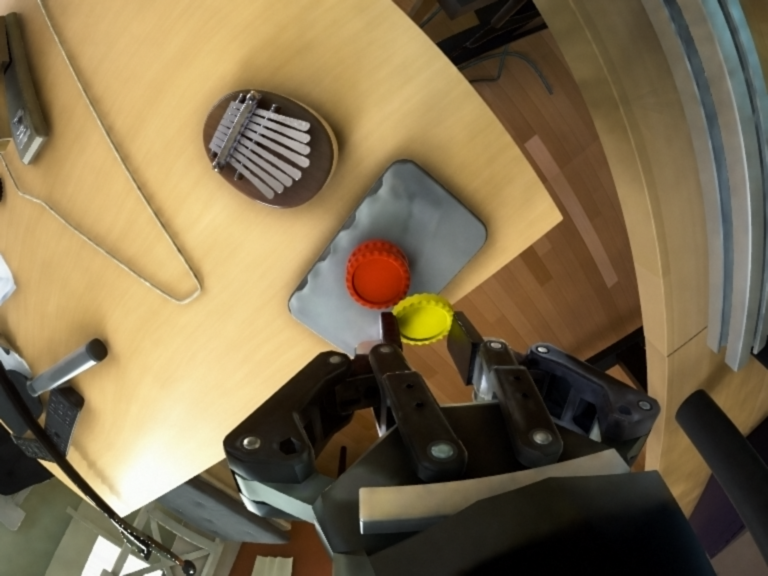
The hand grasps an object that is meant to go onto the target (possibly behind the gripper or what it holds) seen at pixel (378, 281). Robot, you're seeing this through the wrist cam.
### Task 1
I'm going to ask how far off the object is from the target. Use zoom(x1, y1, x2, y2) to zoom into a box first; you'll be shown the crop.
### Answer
zoom(290, 180, 510, 400)
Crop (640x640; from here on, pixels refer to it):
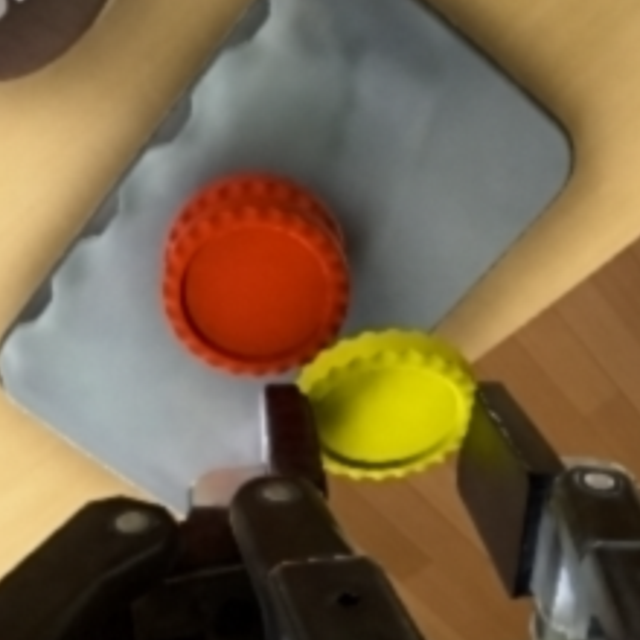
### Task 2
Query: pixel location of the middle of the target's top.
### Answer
[256, 296]
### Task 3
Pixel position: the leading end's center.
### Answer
[383, 395]
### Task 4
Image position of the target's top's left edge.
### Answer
[162, 303]
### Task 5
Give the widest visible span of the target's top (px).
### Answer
188 px
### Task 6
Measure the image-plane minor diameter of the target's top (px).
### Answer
169 px
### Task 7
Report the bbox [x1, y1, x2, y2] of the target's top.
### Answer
[162, 208, 350, 377]
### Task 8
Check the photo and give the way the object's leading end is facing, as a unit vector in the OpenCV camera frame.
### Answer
[-0.06, -0.67, 0.74]
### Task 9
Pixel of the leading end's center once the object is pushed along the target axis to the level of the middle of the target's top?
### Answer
[379, 376]
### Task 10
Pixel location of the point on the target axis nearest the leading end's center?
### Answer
[255, 313]
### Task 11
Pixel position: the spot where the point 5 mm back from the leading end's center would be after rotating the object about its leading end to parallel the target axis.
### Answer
[385, 410]
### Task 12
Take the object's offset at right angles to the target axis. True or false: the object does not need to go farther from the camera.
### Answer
True
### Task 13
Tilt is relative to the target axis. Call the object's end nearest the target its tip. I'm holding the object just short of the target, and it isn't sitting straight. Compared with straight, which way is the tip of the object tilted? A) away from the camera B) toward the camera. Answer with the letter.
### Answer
B
